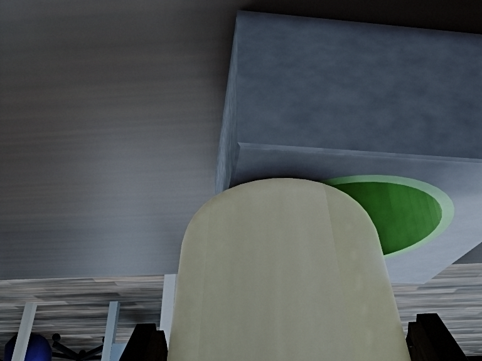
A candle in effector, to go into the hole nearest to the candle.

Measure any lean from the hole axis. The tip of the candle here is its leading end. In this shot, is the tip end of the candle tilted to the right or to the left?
It's tilted to the left.
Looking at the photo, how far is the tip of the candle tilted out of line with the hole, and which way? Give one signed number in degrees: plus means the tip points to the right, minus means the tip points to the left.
-2°
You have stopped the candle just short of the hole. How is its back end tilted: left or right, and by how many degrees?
Right, 2°
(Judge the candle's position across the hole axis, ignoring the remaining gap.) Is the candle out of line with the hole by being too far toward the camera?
Yes
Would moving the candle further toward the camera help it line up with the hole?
No
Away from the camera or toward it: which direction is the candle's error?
Toward the camera.
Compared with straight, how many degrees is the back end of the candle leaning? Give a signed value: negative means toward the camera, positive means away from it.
-13°
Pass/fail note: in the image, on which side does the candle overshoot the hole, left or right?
Left
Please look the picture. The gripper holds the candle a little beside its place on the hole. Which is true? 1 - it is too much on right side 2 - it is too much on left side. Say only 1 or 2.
2
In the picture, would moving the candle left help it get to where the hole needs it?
No
